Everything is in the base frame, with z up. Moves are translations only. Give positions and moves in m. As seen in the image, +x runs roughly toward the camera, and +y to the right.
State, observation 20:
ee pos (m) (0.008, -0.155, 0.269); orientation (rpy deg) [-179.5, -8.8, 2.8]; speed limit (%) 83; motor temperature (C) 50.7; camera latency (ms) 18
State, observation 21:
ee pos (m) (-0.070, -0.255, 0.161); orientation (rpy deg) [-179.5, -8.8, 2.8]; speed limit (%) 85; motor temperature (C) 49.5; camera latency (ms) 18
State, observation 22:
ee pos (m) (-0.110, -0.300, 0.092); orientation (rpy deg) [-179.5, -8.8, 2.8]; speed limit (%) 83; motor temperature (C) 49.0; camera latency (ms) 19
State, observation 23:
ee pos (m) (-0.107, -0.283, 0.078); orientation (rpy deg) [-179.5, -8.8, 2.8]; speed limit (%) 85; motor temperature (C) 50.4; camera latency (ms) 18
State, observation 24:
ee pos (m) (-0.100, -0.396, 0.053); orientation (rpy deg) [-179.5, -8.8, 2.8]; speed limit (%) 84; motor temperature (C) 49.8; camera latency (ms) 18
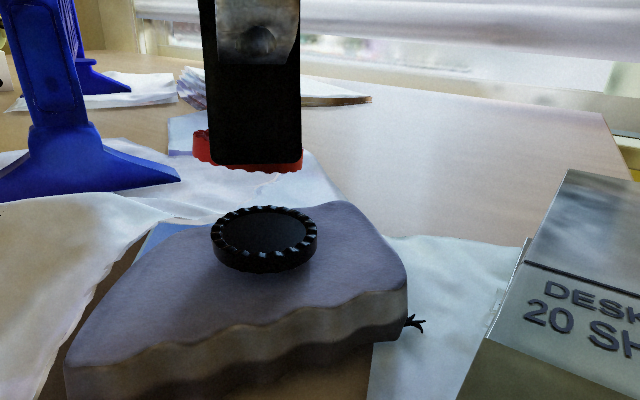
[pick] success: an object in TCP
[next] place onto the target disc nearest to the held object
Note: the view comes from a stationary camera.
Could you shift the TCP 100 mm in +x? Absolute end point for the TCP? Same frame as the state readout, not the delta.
(0.000, -0.396, 0.053)

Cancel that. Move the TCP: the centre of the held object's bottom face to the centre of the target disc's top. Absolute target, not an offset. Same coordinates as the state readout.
(-0.094, -0.392, 0.034)

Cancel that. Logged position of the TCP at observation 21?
(-0.070, -0.255, 0.161)
